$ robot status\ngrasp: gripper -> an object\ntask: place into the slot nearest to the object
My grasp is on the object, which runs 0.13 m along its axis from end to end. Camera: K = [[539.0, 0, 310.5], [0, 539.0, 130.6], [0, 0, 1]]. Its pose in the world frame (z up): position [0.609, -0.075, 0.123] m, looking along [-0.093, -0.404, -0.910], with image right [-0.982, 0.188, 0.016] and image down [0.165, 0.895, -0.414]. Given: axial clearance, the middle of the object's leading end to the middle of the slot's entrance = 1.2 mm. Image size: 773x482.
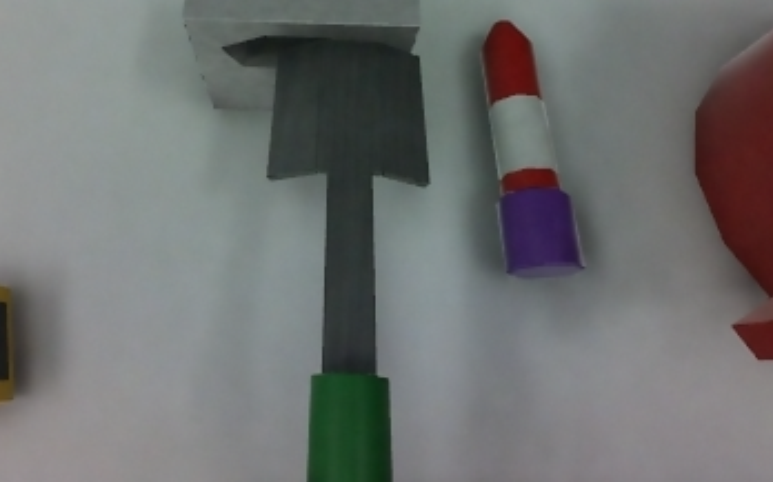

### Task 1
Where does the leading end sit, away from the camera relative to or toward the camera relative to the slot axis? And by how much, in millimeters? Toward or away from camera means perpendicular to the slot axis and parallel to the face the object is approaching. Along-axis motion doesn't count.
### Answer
0.9 mm toward

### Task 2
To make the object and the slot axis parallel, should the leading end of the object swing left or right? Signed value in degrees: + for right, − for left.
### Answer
-1

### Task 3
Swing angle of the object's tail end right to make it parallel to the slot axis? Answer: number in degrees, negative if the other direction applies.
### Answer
1

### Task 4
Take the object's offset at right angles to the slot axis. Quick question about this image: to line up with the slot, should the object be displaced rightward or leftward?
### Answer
It should be displaced leftward.

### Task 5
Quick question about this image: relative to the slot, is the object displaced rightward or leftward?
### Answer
It's displaced rightward.

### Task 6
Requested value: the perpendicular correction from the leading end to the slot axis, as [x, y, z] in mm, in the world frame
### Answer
[14.0, -3.1, -1.2]

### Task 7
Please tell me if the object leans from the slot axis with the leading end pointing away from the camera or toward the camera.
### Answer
away

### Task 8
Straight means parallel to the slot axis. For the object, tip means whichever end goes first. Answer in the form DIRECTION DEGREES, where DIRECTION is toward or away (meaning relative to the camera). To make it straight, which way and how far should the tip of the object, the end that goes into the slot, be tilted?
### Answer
toward 7

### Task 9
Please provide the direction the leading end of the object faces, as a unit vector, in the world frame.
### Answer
[-0.23, -0.97, -0.12]

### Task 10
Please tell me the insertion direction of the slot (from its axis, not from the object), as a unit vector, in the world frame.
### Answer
[-0.22, -0.98, 0.00]

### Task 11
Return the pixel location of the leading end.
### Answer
(348,56)

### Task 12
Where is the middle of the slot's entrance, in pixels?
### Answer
(295,53)

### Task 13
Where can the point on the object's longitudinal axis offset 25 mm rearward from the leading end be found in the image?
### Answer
(348,136)

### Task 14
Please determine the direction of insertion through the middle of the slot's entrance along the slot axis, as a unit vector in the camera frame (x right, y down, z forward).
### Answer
[0.03, -0.91, 0.41]

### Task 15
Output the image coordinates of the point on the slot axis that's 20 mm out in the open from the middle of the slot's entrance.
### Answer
(292,119)

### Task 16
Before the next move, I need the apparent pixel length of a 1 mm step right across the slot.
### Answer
3.7

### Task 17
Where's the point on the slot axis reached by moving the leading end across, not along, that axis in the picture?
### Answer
(295,57)

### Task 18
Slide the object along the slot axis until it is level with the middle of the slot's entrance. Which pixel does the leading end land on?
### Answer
(348,52)
